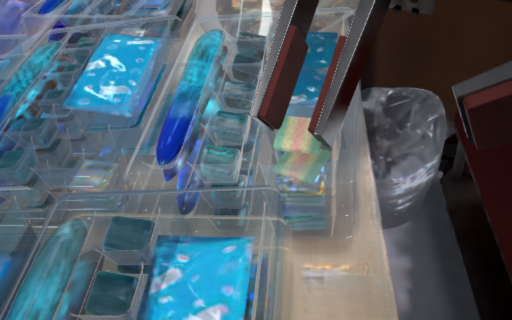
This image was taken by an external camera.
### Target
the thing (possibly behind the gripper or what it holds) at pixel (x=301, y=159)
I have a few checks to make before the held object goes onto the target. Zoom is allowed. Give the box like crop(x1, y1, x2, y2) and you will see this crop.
crop(250, 90, 370, 210)
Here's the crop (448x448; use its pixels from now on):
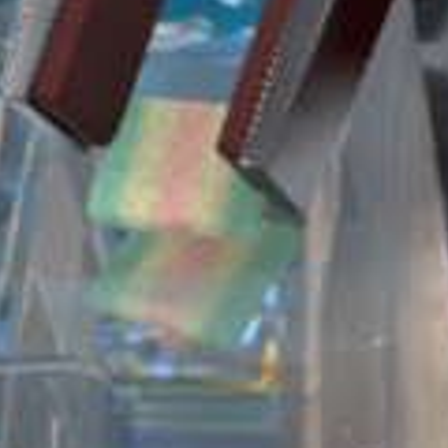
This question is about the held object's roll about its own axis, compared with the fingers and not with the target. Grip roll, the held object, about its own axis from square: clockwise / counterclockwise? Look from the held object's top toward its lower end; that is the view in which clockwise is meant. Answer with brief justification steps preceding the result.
Across its lower end, its midline runs from [102, 166] to [269, 182]
Square in the fingers, that would run from [108, 152] to [263, 197]
So it's rolled about 15° counterclockwise
Final answer: Counterclockwise
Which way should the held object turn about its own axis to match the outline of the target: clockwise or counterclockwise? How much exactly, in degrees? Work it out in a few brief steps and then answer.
Across its lower end, its midline runs from [102, 166] to [269, 182]
Matched to the target, that would run from [109, 151] to [263, 198]
So it's rolled about 16° counterclockwise
Final answer: Clockwise, 16°
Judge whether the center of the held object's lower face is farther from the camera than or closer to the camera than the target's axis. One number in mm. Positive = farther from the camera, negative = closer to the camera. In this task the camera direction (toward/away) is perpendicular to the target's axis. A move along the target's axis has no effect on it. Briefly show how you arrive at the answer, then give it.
Lower end at [185, 174], target at [193, 259]
Gap along the axis ≈ 14.5 mm
Pushed straight on, it lands at [193, 258]
Its miss has a component of 1.3 px farther from the camera
Scale that way ≈ 5.45 px/mm
Offset = 1.3 / 5.45 = 0.2 mm
Final answer: 0.2
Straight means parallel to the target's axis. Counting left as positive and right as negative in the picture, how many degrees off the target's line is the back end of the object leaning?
-3°
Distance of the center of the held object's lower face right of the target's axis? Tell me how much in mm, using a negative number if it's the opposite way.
0.0
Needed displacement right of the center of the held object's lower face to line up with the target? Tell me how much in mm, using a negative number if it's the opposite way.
0.0
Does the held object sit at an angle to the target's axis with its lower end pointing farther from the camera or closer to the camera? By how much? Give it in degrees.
Farther, 2°
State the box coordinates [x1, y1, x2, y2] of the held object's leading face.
[85, 109, 280, 245]
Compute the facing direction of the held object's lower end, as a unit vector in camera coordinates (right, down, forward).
[0.08, 0.69, 0.72]
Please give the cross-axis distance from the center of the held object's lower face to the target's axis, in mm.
0.2 mm
